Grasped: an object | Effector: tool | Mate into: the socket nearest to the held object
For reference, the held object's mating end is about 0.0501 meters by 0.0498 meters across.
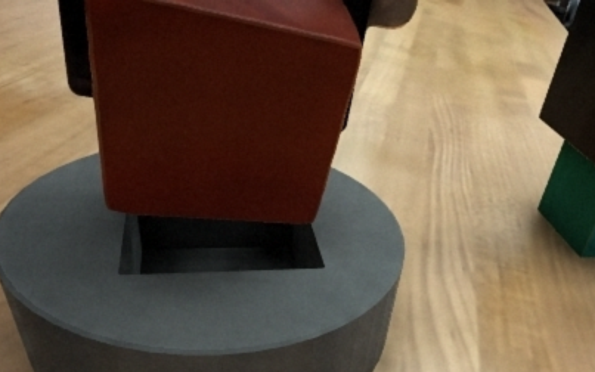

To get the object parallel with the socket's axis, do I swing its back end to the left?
yes

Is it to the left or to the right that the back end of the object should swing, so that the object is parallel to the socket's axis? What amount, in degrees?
left, 6 deg

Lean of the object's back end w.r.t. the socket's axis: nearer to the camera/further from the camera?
nearer

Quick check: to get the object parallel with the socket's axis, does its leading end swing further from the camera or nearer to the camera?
nearer

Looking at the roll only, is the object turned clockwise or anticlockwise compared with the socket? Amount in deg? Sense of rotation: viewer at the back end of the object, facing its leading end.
anticlockwise, 1 deg

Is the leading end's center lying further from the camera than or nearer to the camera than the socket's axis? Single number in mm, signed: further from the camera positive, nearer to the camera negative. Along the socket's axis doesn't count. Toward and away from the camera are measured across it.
4

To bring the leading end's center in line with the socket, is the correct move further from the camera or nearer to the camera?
nearer
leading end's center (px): (212, 159)
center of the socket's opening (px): (222, 218)
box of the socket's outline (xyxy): [116, 174, 325, 275]
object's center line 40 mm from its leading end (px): (224, 15)
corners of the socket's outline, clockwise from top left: (131, 174), (296, 179), (325, 268), (116, 275)
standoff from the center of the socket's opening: 16 mm
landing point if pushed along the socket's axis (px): (214, 210)
